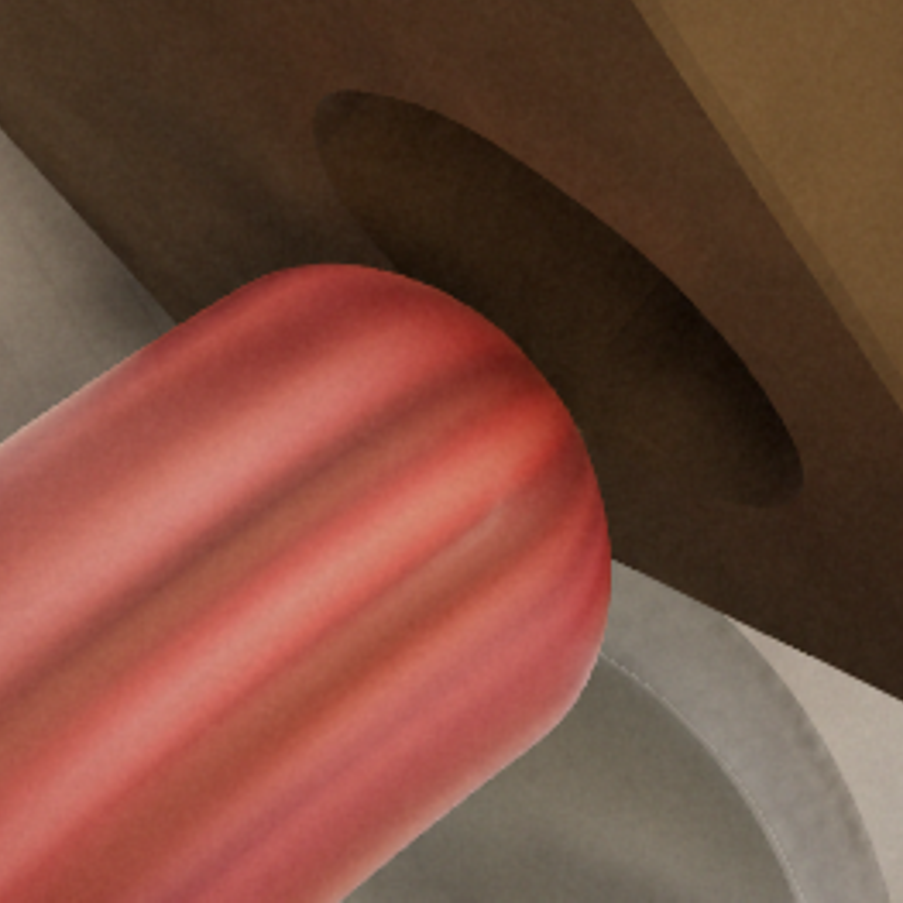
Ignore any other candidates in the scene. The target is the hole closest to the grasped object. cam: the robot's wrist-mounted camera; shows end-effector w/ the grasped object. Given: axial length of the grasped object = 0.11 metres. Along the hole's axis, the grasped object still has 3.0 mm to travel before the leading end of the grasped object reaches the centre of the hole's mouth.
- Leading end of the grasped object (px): (500, 352)
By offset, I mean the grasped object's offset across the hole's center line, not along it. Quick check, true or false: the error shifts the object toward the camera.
False
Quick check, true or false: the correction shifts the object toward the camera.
True
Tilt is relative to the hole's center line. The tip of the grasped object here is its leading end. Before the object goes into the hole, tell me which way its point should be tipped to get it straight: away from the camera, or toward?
Toward
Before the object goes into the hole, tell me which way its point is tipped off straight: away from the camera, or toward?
Away
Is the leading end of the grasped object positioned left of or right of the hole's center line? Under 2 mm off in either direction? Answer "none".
none
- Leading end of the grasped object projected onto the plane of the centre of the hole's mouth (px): (535, 308)
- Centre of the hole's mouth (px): (544, 303)
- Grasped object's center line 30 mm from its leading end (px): (82, 799)
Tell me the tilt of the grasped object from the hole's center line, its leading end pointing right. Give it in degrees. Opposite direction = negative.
+4
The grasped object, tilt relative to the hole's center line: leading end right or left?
Right
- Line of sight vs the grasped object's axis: 71°
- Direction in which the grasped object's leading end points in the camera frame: [0.69, -0.65, 0.33]
